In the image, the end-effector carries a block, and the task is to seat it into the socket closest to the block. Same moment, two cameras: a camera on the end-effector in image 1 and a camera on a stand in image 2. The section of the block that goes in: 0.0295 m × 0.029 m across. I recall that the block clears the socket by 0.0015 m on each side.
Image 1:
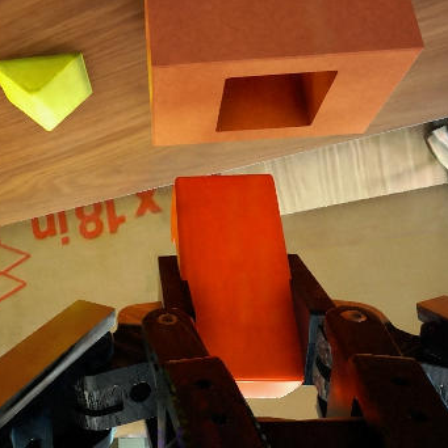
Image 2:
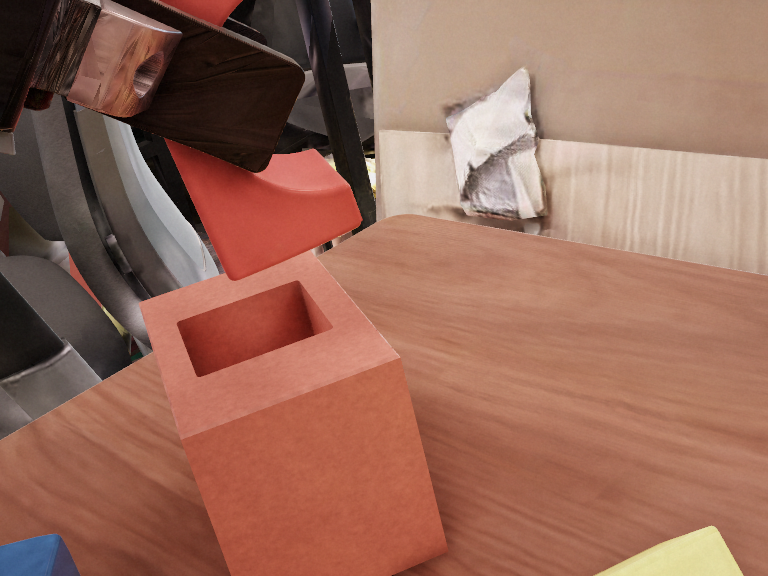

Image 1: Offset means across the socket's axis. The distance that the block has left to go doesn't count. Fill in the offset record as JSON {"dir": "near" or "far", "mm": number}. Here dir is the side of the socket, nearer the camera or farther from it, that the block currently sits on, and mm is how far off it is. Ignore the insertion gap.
{"dir": "far", "mm": 6.8}

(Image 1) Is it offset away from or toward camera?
Away

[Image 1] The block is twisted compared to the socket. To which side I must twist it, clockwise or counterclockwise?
Counterclockwise

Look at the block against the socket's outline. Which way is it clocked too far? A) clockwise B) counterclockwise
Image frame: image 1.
A

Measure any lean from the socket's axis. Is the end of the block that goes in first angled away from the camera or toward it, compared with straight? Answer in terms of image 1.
away

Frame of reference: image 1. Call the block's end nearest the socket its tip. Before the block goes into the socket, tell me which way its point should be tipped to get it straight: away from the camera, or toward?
Toward

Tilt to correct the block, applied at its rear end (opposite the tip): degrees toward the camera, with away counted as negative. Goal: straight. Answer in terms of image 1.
-6°

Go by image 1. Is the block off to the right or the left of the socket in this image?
The left
